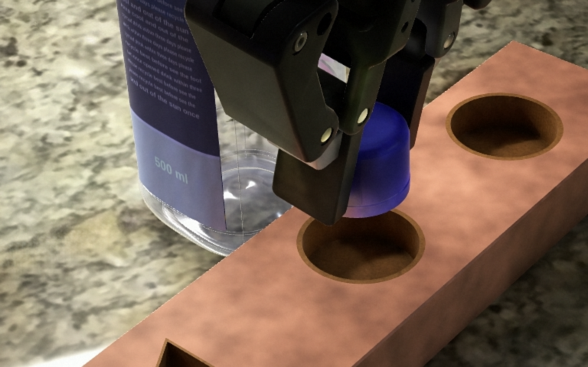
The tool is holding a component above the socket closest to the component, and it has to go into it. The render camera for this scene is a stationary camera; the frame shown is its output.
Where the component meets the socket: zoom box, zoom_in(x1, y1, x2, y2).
zoom_in(250, 117, 500, 367)
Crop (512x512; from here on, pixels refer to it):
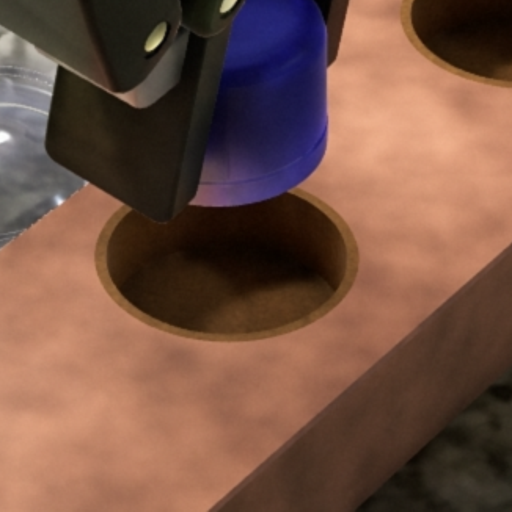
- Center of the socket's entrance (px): (226, 255)
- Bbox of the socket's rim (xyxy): [107, 181, 347, 333]
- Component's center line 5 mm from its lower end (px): (217, 111)
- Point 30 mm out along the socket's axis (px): (228, 95)
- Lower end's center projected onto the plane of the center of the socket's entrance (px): (216, 305)
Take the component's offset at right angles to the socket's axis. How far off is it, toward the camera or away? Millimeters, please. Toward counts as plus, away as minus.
+11.7 mm
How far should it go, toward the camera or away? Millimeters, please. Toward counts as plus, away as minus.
-11.7 mm
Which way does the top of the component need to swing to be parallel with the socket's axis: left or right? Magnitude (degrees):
Right, 1 degree
